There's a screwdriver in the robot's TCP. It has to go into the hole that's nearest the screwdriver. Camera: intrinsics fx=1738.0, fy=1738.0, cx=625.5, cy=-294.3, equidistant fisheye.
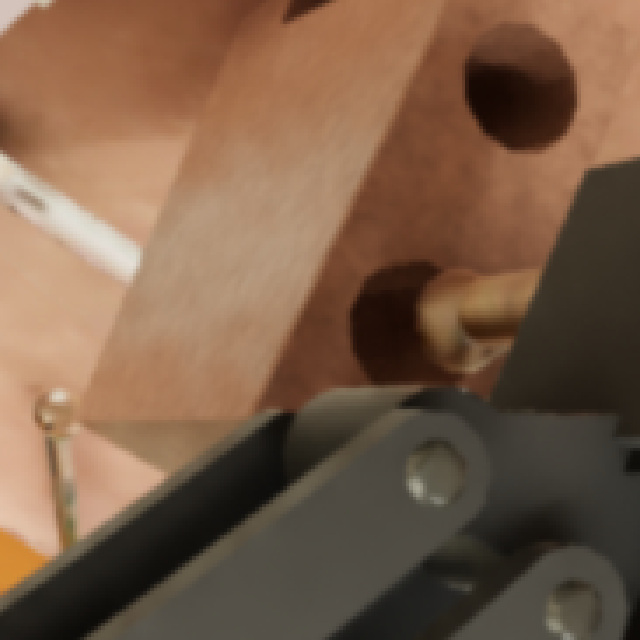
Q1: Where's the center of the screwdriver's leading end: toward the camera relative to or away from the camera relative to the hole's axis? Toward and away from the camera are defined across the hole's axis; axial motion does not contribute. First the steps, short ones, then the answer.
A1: Leading end at (454, 321), hole at (414, 330)
Gap along the axis ≈ 1.0 mm
Pushed straight in, it lands at (447, 322)
Its miss has a component of 34.3 px away from the camera
Scale that way ≈ 10.97 px/mm
Offset = 34.3 / 10.97 = 3.1 mm
Answer: Away
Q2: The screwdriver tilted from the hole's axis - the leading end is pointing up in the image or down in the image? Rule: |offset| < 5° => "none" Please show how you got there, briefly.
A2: Leading end at (454, 321)
10 mm back along its center line: (522, 313)
If it were straight, that would be at (522, 311)
The difference has a component of 2.2 px down in the image
At about 13.27 px/mm, that's 2.2 / 13.27 = 0.2 mm
Its tail end leans asin(0.2 / 10) = 1° that way, so its leading end points up in the image
Answer: none
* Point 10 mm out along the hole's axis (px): (480, 320)
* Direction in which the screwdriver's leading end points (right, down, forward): [-0.58, 0.35, 0.73]
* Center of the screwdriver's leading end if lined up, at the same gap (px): (420, 329)
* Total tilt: 1°
